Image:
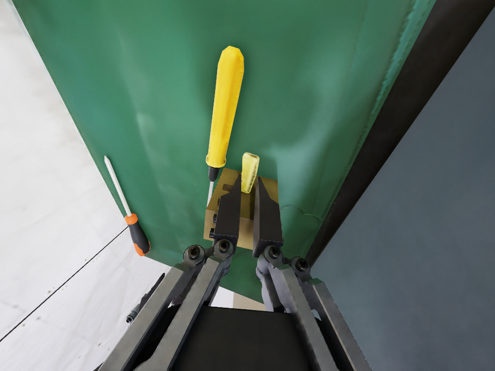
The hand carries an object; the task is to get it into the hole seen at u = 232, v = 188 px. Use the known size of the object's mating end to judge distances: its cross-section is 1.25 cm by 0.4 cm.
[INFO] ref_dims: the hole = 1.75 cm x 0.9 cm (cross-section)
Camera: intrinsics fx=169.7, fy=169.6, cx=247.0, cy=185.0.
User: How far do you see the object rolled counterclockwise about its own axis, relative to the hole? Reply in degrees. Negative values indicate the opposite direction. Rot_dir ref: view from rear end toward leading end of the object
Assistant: -8
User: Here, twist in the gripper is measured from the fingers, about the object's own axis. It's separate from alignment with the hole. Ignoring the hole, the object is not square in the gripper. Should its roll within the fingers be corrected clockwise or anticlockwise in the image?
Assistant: Anticlockwise
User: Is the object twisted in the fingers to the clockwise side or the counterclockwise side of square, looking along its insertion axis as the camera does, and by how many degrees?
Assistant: the clockwise side, 13 degrees
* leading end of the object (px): [243, 190]
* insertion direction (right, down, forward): [-0.21, 0.76, 0.61]
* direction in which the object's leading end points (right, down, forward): [-0.21, 0.76, 0.61]
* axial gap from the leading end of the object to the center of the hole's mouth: 0.9 mm
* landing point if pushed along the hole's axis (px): [243, 191]
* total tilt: 0 degrees
